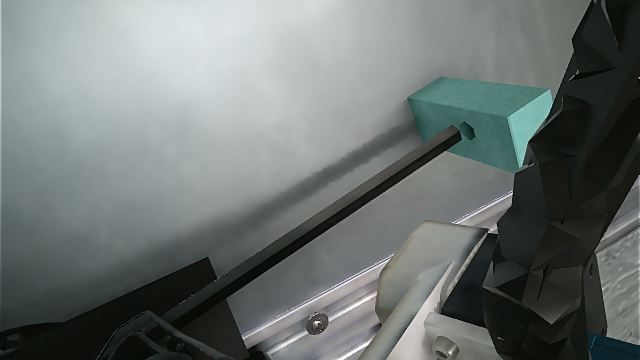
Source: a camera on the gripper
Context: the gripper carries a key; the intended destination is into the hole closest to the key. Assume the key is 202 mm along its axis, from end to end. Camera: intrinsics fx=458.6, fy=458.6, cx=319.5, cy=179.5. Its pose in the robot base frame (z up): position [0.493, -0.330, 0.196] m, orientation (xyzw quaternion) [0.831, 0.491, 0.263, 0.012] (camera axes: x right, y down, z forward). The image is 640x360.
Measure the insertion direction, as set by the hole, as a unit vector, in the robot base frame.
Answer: [0.00, 1.00, 0.00]
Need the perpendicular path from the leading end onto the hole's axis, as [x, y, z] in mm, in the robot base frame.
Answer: [1.0, 0.0, 2.5]
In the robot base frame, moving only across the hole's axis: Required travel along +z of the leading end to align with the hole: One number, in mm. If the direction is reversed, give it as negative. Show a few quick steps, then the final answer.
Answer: Move down in the image ≈ 2.2 mm, along [0.84, 0.00, 0.53]
Move farther from the camera ≈ -1.6 mm, along [0.53, 0.00, -0.84]
z: 2.2 × 0.53 + -1.6 × -0.84 = 2.5 mm
Answer: 2.5
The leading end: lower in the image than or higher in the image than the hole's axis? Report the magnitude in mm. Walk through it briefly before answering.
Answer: Leading end at (454, 133), hole at (467, 131)
Gap along the axis ≈ 4.8 mm
Pushed straight in, it lands at (463, 128)
Its miss has a component of 4.9 px up in the image
Scale that way ≈ 2.28 px/mm
Offset = 4.9 / 2.28 = 2.1 mm
Answer: 2.1 mm higher
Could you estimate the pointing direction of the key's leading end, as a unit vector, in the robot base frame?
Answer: [0.00, 1.00, -0.01]
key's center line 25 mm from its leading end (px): (411, 162)
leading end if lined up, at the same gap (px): (459, 136)
